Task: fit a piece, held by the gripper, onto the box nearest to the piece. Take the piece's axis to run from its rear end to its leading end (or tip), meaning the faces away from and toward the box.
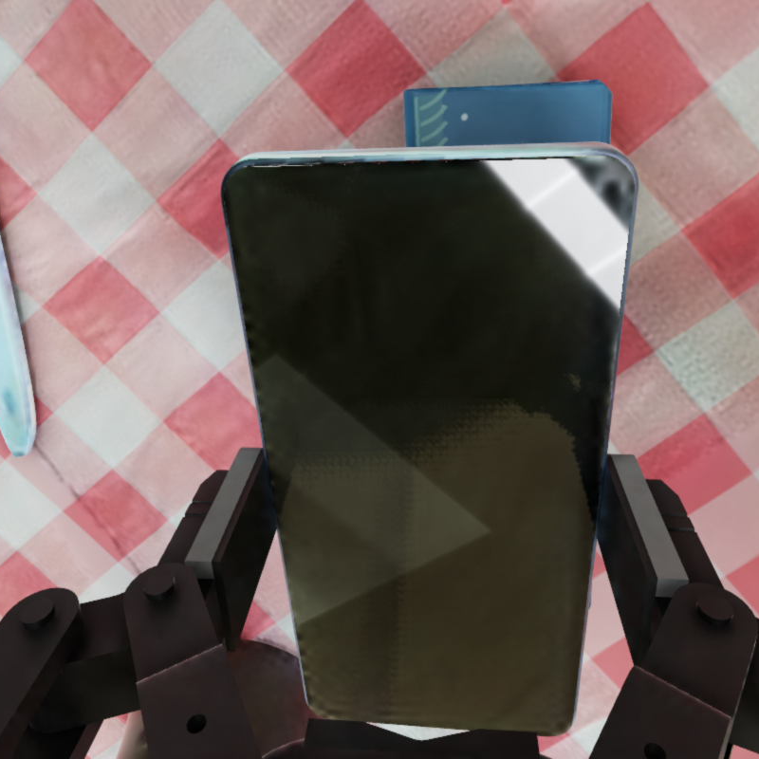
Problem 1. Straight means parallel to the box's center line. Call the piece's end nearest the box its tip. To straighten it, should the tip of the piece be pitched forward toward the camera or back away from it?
The tip should be pitched back away from the camera.

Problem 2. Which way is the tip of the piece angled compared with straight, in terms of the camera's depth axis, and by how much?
Toward the camera, 8°

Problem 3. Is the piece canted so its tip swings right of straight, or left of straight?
Right

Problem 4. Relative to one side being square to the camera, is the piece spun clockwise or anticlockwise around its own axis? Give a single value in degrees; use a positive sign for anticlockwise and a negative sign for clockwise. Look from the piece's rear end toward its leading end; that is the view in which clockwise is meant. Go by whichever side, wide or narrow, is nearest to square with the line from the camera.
2

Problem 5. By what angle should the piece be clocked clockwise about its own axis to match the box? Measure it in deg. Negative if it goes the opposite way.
-1

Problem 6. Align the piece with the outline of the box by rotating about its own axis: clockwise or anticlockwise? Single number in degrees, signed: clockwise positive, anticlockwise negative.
-1

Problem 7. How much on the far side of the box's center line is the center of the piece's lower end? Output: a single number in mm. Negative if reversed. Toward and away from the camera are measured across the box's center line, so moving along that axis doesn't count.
7.7

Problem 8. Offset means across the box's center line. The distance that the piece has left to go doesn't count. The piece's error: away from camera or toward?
Away from the camera.
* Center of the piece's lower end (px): [431, 483]
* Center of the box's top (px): [508, 383]
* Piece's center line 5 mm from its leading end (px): [431, 499]
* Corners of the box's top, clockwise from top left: [406, 89], [612, 77], [590, 620], [428, 618]
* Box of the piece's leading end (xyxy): [225, 138, 634, 711]
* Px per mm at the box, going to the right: 3.7
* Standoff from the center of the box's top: 32.9 mm
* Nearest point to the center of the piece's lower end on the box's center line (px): [524, 446]
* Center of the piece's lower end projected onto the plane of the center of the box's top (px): [432, 415]
